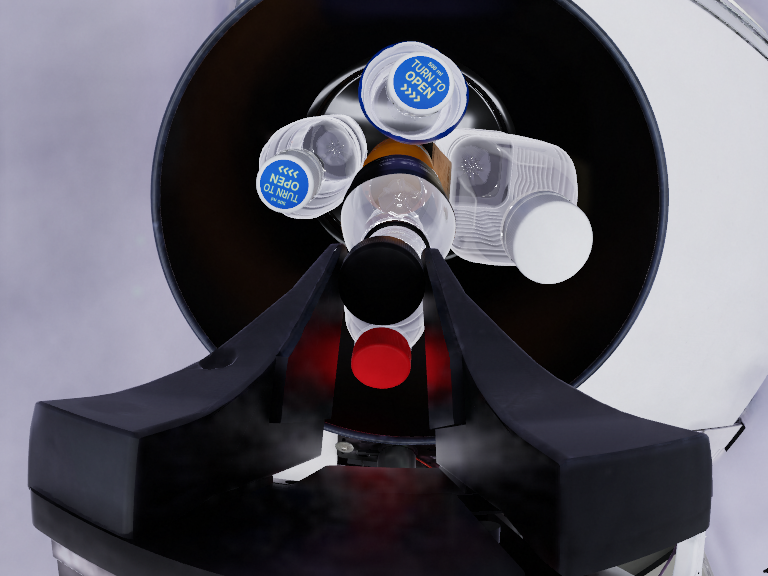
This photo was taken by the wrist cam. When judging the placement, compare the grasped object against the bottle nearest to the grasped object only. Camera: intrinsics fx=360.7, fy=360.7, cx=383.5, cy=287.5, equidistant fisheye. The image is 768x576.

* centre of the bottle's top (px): (394, 266)
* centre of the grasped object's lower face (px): (382, 276)
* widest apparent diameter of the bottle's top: 62 px
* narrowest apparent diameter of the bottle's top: 56 px
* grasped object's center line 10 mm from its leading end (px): (381, 285)
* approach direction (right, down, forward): [0.06, -0.46, 0.89]
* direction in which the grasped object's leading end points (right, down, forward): [0.04, -0.33, 0.94]
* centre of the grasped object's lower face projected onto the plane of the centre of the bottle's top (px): (385, 259)
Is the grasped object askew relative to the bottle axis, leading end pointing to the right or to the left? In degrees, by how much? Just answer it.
left, 1°
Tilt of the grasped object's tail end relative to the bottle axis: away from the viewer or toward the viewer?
toward
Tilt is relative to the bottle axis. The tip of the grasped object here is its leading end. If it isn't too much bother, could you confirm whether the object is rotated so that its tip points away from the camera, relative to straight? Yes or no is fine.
Yes
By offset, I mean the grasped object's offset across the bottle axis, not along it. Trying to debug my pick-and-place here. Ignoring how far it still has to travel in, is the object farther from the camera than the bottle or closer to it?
Closer
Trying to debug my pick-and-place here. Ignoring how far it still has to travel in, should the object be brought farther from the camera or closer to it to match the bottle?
Farther
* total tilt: 8°
